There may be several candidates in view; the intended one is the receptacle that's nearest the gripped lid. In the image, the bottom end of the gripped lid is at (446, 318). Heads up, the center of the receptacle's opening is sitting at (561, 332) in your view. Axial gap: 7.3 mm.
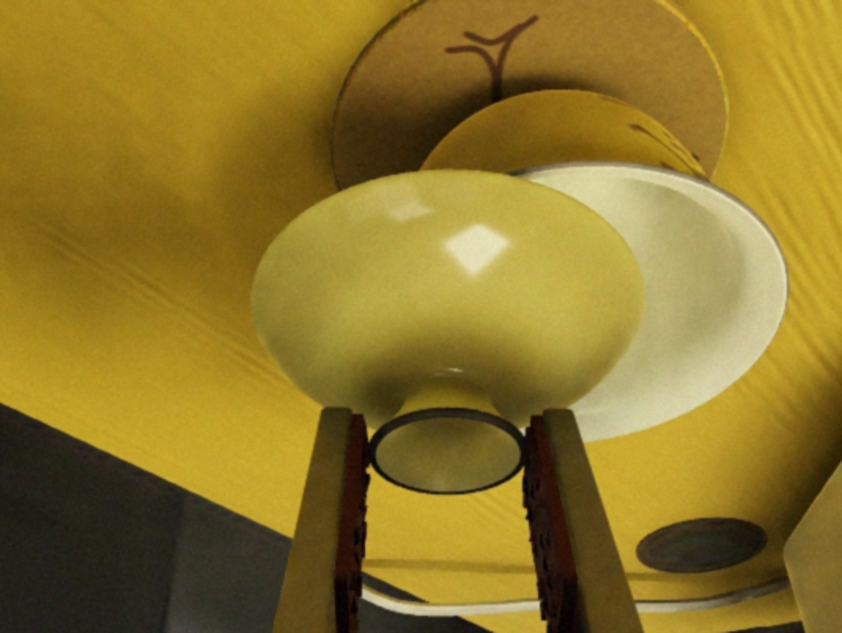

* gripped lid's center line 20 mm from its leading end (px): (447, 404)
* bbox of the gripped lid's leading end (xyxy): [251, 166, 643, 423]
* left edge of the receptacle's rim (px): (359, 348)
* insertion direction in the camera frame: [0.01, -0.81, 0.59]
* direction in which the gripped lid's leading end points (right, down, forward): [0.01, -0.81, 0.59]
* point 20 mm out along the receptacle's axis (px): (571, 411)
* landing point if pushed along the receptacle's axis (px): (445, 290)

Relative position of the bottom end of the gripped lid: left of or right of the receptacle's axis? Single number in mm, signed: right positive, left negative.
-22.9

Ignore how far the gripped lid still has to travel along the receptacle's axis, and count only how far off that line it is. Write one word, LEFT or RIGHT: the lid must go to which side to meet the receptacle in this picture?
RIGHT

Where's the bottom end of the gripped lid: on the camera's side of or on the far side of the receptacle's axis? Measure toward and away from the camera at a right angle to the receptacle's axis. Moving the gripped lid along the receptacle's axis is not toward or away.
camera's side
